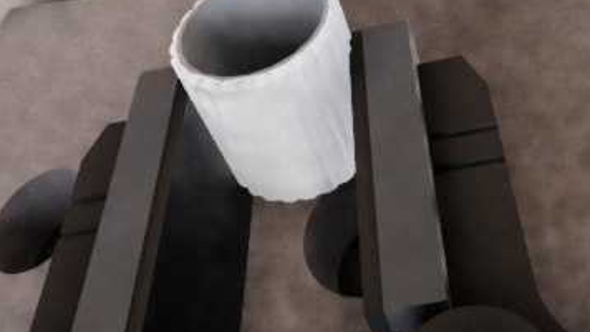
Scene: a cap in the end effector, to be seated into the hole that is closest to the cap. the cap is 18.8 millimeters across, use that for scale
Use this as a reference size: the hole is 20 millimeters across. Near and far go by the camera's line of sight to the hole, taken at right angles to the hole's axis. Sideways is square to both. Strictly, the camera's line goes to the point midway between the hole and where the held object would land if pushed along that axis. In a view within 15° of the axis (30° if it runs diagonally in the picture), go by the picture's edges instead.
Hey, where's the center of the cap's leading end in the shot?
(307, 144)
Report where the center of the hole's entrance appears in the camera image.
(370, 227)
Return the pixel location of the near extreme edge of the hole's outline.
(408, 278)
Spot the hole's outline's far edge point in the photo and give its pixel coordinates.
(336, 181)
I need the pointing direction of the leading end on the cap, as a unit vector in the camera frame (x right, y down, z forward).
[0.26, 0.73, 0.64]
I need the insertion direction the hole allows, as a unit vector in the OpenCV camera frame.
[0.39, 0.65, 0.65]
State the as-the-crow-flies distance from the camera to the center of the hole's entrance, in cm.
11.7 cm
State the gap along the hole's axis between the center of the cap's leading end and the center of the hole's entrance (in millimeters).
19.8
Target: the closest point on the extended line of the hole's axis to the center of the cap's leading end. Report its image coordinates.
(309, 146)
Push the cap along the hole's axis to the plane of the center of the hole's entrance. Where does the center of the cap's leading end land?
(368, 225)
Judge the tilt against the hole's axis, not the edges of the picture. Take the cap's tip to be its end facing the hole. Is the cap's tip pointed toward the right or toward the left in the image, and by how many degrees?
Toward the left, 8°
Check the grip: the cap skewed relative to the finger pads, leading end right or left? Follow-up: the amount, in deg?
1° right
